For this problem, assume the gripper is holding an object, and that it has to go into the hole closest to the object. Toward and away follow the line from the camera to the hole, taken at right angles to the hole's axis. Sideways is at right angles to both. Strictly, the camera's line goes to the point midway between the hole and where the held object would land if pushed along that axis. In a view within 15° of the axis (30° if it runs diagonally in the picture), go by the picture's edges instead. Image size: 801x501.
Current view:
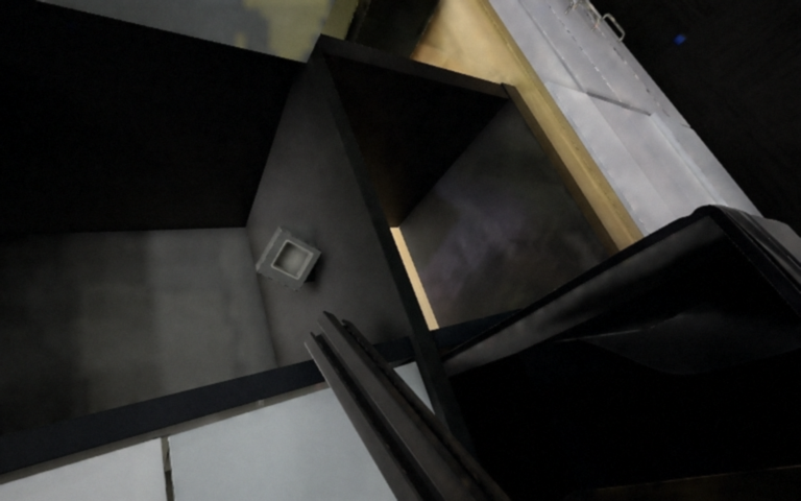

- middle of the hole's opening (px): (292, 259)
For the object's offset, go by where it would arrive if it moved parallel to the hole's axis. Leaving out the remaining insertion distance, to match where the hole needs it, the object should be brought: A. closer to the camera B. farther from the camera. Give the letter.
A
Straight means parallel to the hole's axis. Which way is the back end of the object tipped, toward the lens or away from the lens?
Away from the lens
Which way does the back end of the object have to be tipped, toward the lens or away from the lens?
Toward the lens
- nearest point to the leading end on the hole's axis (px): (322, 316)
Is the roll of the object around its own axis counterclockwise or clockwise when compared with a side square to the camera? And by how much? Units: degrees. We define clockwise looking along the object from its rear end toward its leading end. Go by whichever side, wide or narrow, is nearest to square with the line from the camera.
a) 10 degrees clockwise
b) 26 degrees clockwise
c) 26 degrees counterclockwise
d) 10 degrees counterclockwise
c
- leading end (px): (328, 333)
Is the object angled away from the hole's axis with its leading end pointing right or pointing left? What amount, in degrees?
left, 5 degrees
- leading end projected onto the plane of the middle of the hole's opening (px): (296, 270)
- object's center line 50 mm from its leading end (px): (359, 373)
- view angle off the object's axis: 34 degrees
